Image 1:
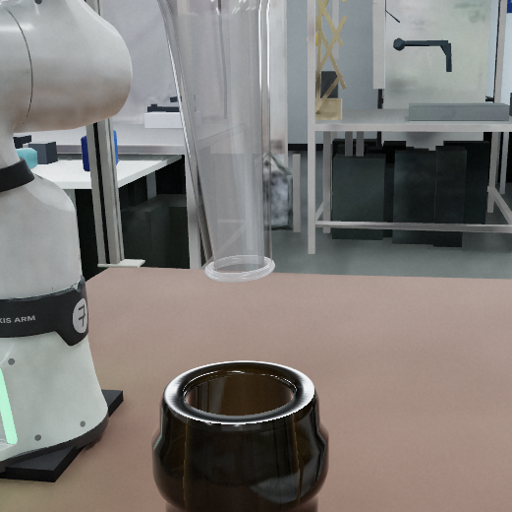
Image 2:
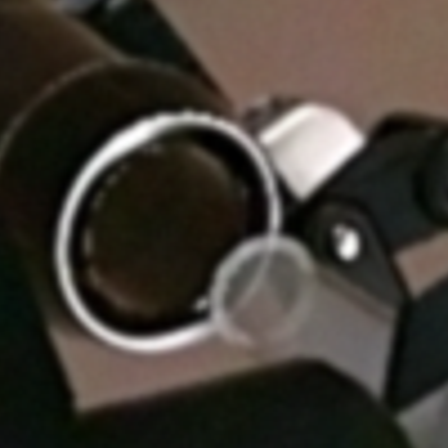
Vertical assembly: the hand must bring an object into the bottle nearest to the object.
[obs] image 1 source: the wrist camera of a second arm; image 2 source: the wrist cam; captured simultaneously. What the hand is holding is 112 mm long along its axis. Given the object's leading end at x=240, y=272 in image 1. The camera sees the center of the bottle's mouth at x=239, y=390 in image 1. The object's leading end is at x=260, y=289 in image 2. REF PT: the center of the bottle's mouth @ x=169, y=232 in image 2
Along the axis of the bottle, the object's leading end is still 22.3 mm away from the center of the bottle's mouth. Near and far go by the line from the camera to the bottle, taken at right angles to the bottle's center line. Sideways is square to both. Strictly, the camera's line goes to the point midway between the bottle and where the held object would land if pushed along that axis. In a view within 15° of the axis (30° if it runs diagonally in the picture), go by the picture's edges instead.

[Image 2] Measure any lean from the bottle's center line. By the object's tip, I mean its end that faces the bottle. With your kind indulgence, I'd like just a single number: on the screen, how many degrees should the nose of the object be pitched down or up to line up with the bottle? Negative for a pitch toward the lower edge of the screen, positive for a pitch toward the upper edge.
-3.9°
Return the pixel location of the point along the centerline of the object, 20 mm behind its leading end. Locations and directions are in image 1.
x=229, y=158
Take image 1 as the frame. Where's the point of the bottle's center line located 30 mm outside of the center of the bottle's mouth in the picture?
x=234, y=229
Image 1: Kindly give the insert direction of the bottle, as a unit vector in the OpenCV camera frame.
[0.01, 0.96, 0.28]
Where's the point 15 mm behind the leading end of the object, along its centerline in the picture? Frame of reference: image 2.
x=322, y=345
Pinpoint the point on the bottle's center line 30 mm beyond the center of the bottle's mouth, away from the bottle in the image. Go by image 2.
x=287, y=316
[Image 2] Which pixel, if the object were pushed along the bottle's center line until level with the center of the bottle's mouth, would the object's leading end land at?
x=174, y=228
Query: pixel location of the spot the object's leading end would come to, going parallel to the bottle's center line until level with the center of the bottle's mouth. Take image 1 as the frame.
x=243, y=390
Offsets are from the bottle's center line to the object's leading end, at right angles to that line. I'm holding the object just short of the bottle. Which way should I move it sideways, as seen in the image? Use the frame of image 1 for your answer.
Left.
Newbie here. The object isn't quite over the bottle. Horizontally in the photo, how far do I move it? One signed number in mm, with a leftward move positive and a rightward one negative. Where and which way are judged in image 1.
+0.7 mm
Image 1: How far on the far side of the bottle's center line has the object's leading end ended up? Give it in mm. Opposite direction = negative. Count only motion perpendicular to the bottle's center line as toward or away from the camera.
-0.1
